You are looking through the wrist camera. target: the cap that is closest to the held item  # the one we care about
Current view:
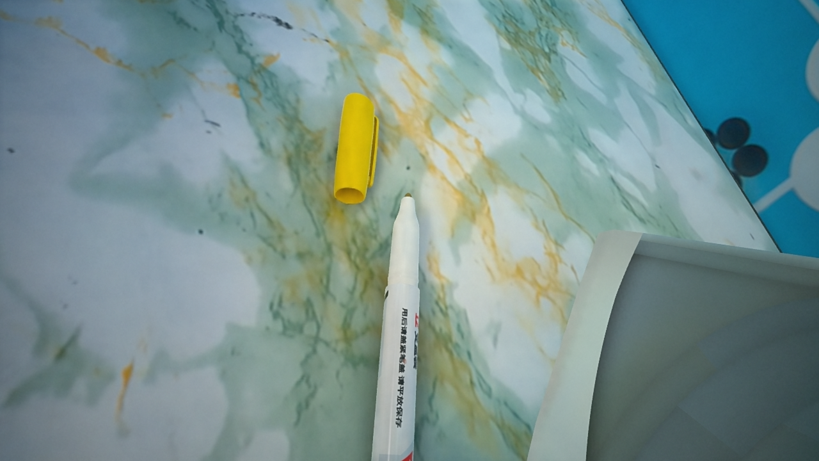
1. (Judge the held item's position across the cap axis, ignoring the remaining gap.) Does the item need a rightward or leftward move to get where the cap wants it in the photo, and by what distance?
Leftward, 19.1 mm
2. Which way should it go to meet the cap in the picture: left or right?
Left
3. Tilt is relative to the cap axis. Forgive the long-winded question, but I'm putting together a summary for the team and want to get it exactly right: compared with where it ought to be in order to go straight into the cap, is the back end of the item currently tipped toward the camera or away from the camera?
Away
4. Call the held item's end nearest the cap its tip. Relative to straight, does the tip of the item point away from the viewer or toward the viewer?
toward
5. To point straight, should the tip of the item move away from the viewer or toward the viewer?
away
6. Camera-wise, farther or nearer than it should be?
Nearer
